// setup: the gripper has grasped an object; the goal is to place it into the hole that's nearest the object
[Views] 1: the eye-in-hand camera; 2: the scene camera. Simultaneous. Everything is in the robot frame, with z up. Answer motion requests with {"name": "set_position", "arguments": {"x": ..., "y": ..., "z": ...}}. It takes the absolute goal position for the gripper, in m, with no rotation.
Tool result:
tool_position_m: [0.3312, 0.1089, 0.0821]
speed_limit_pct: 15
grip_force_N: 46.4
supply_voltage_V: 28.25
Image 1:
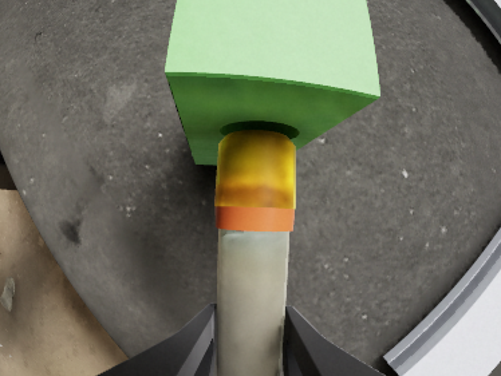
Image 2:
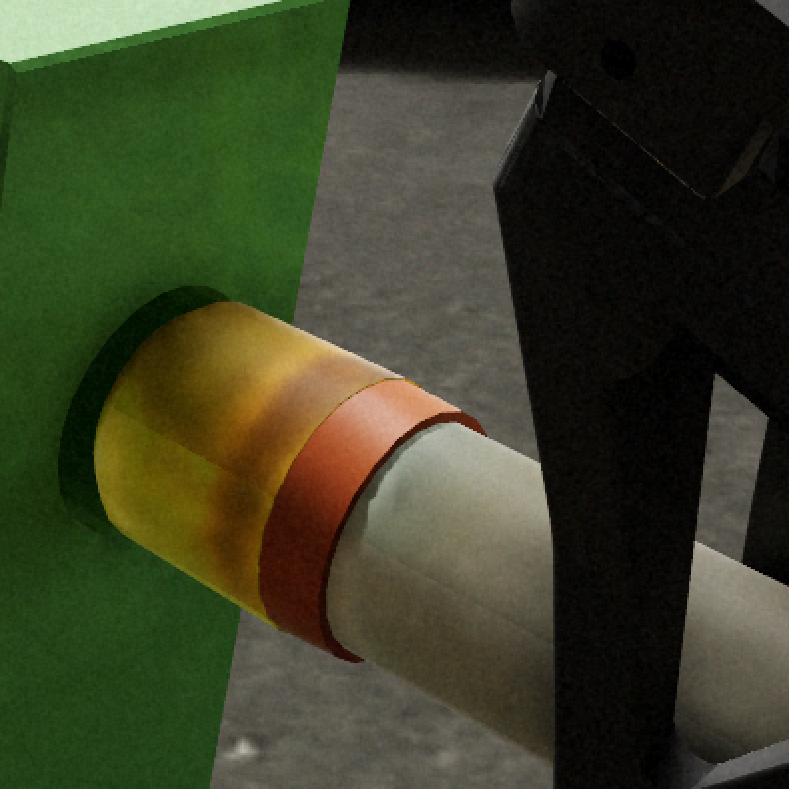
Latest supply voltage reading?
28.25 V
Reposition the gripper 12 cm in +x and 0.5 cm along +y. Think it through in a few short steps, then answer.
Now at [0.3312, 0.1089, 0.0821]
Move by [0.1200, 0.0050, 0.0000]
x: 0.3312 + 0.1200 = 0.4512
y: 0.1089 + 0.0050 = 0.1139
z: 0.0821 + 0.0000 = 0.0821
So: {"name": "set_position", "arguments": {"x": 0.4512, "y": 0.1139, "z": 0.0821}}
